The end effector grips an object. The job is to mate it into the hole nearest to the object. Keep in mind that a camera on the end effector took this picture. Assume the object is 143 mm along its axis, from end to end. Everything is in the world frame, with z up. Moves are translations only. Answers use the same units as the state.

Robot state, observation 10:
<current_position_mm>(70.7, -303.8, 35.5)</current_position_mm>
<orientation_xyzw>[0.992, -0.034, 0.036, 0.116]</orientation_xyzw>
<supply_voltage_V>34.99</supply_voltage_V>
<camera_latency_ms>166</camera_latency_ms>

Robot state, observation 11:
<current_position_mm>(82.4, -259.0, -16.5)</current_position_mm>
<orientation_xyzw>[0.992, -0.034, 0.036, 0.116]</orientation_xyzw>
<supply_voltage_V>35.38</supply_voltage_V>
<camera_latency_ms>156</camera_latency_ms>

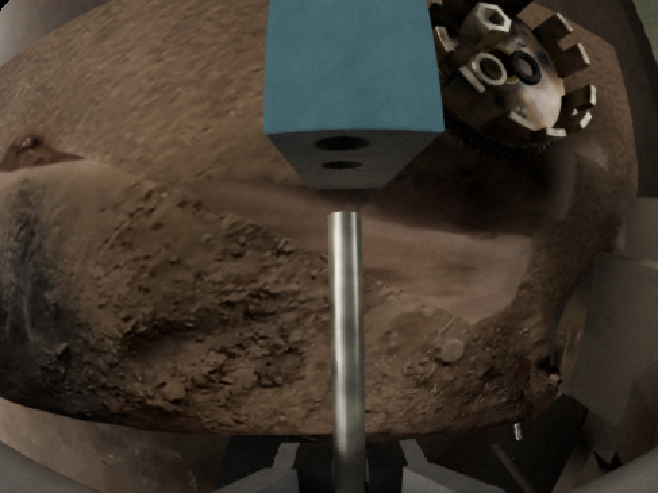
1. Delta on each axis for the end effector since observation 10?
(11.7, 44.8, -52.0)

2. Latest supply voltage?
35.38 V
